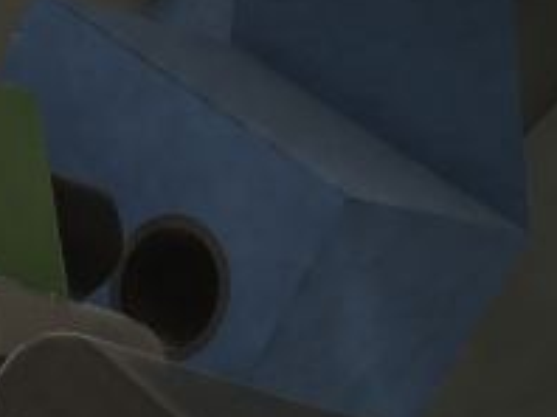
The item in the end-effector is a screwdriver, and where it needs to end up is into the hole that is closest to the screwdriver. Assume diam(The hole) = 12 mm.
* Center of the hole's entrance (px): x=168, y=288
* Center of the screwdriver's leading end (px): x=104, y=252
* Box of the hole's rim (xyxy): [119, 227, 219, 350]
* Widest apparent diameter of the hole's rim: 124 px
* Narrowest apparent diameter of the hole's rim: 99 px
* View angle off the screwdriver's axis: 54°
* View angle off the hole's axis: 37°
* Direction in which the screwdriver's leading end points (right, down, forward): [0.80, 0.26, 0.55]
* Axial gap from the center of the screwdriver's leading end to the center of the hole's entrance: 16.3 mm
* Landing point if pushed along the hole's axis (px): x=209, y=267
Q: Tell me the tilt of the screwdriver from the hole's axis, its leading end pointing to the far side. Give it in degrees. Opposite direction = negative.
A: -14
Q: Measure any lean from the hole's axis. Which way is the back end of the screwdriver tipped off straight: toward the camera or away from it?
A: The back end is tipped away from the camera.
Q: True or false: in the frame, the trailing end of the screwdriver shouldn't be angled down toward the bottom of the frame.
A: False
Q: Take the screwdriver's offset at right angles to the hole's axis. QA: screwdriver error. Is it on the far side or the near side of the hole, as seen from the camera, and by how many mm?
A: Near side, 4.6 mm
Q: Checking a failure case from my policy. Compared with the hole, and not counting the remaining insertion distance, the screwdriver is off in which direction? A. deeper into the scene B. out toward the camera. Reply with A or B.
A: B
